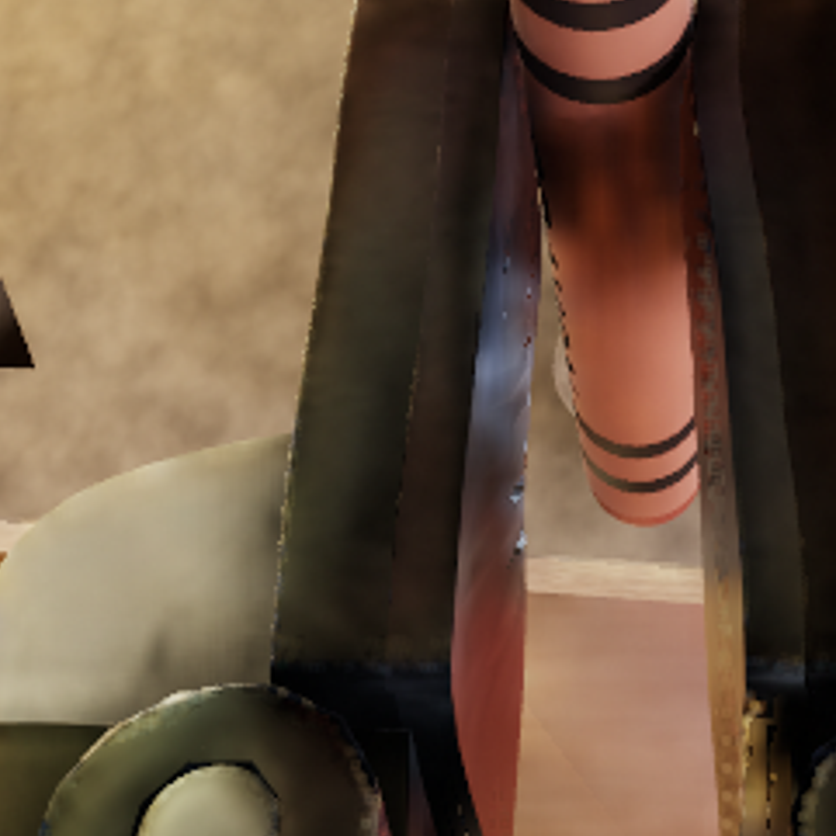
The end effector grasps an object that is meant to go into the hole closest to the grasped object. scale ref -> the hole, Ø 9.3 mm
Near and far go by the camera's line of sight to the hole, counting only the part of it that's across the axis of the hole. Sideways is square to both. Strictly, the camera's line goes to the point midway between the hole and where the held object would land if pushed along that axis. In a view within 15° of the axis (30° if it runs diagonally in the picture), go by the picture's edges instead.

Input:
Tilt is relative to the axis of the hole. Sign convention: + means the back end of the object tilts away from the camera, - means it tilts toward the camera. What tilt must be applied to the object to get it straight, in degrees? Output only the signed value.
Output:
+5.8
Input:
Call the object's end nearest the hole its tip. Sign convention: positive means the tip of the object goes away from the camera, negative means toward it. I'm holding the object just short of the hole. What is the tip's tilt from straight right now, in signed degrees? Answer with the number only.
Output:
5.8
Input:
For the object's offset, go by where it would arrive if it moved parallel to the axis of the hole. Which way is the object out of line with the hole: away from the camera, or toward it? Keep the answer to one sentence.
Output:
It is out of line toward the camera.
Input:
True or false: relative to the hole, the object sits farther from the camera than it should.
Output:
False
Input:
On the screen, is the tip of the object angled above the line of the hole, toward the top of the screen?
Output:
No
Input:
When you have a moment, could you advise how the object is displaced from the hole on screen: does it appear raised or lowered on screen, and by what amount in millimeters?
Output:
Lowered, 5.9 mm
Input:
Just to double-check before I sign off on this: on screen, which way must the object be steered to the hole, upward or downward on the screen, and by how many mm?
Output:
Upward, 5.9 mm
